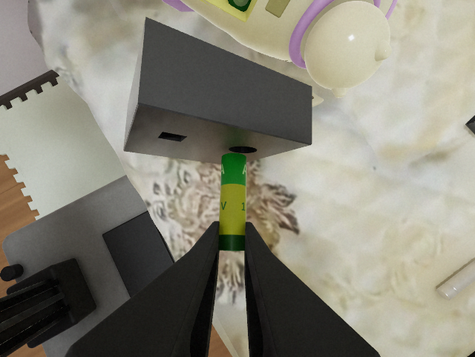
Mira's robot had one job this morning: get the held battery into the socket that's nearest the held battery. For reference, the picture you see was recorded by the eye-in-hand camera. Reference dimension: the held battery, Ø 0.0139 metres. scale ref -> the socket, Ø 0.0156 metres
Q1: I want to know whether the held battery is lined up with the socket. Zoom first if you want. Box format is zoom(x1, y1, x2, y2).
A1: zoom(170, 110, 310, 250)
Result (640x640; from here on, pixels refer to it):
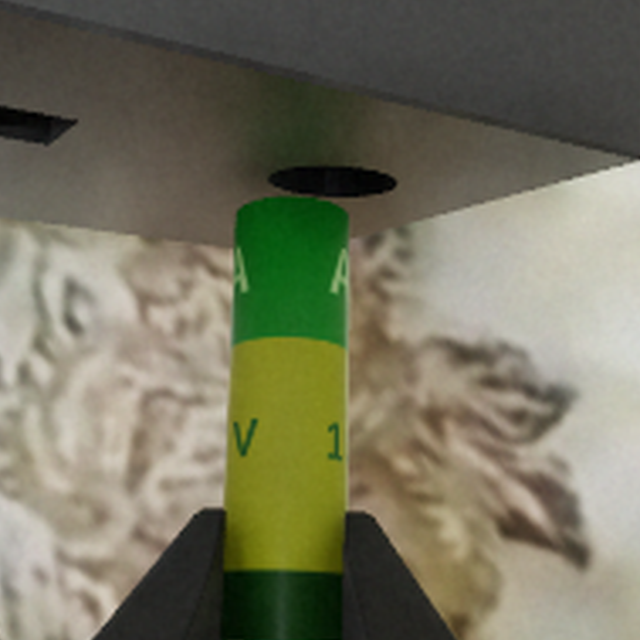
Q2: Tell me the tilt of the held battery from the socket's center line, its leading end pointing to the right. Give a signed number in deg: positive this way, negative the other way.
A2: -1.0
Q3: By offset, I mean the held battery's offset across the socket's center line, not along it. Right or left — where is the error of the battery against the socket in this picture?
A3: Left
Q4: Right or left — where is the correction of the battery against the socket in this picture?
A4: Right
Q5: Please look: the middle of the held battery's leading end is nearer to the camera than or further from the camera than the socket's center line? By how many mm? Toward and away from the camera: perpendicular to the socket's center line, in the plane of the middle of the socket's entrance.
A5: 2.0 mm further
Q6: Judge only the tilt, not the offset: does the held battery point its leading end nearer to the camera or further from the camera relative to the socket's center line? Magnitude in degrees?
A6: 10.7° further
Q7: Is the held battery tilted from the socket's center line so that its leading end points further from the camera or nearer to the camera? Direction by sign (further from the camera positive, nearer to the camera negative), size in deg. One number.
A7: 10.7
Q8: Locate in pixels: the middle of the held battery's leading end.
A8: (293, 208)
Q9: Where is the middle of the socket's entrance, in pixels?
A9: (332, 182)
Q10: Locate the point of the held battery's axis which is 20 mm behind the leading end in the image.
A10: (289, 367)
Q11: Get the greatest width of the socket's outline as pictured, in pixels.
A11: 130
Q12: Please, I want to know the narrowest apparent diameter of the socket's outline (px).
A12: 32
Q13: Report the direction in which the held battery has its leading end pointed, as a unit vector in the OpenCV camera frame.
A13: [0.02, -0.95, 0.30]
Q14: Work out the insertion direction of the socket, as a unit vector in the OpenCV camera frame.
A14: [0.04, -0.99, 0.12]
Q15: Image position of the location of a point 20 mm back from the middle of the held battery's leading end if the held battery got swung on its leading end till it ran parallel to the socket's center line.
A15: (286, 372)
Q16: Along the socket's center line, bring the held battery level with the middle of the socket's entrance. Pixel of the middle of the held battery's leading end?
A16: (294, 185)
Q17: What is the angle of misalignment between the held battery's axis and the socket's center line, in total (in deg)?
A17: 10.7
